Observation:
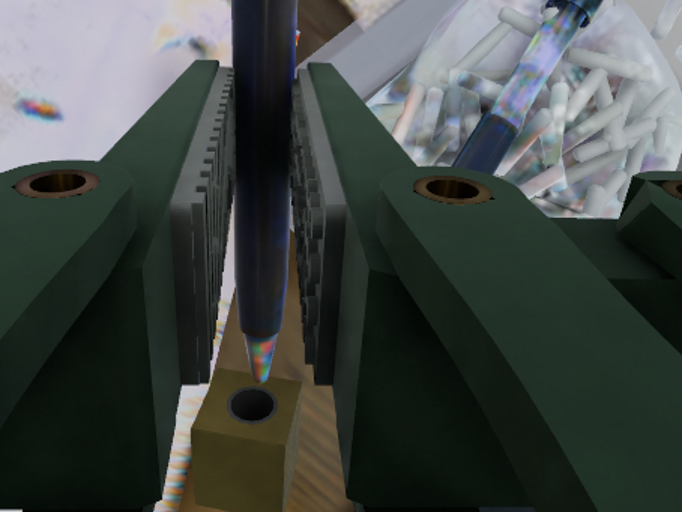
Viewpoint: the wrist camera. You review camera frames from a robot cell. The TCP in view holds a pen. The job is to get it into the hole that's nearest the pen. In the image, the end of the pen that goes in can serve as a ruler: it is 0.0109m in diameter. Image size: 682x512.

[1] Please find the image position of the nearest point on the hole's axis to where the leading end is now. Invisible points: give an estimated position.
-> [252, 373]
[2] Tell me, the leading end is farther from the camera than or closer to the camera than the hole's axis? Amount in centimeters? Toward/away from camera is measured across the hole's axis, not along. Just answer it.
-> closer, 0.37 cm
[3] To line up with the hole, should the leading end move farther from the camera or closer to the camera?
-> farther
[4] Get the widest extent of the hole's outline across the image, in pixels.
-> 43 px
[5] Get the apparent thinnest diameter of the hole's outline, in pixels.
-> 32 px
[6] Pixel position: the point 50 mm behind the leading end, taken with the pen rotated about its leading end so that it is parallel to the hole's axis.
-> [262, 206]
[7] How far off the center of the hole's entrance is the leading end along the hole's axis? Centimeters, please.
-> 1.12 cm
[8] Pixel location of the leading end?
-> [259, 383]
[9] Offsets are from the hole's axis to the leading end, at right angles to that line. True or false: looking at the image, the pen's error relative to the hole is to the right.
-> True
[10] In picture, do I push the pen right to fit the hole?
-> No
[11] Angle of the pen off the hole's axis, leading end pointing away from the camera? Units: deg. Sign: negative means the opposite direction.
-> -1
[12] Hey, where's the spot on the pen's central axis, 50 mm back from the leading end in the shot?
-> [261, 204]
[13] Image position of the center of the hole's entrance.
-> [252, 404]
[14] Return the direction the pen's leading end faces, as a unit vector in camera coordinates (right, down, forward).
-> [-0.03, 0.87, 0.50]
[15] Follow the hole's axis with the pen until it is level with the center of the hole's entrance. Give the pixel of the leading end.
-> [259, 415]
